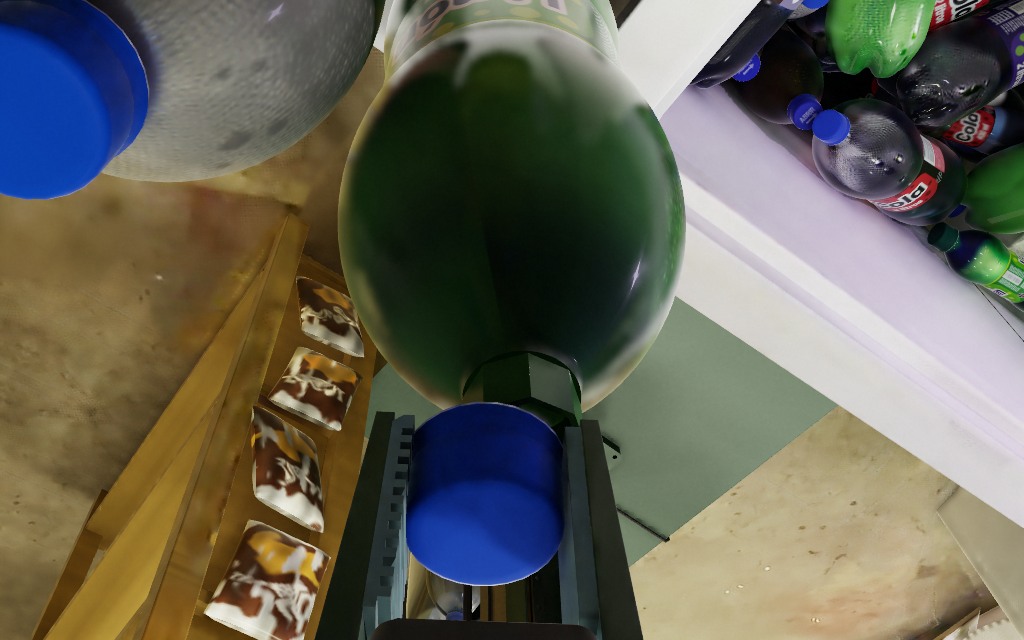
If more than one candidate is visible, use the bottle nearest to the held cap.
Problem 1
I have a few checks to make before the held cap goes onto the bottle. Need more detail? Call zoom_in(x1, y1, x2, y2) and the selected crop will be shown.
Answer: zoom_in(250, 240, 630, 620)
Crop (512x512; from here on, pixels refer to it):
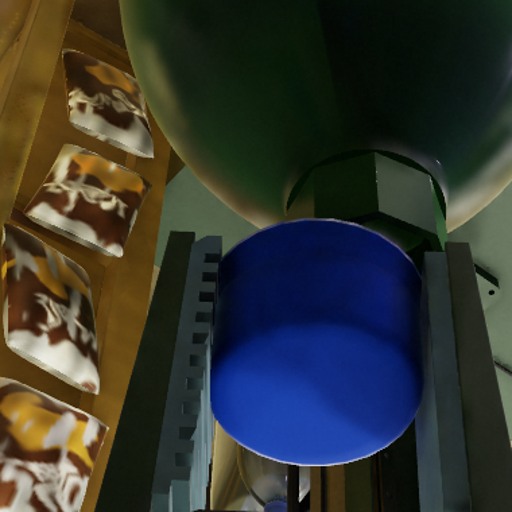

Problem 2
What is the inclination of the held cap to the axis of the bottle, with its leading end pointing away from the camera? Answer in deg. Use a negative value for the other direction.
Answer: -1

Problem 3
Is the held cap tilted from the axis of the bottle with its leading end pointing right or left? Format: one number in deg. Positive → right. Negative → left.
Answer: 1

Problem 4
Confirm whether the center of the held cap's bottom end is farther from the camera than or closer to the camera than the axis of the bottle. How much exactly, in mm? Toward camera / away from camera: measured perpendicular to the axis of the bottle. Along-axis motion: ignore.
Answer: 0.9 mm closer

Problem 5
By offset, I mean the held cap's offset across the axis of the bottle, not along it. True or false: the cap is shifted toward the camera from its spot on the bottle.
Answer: True
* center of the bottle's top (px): x=369, y=279
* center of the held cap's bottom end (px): x=316, y=302
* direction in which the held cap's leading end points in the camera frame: [-0.01, -0.56, 0.83]
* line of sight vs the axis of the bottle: 41°
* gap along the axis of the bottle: 5.9 mm
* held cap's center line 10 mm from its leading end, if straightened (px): x=316, y=351
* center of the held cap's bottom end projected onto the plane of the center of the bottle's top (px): x=316, y=276
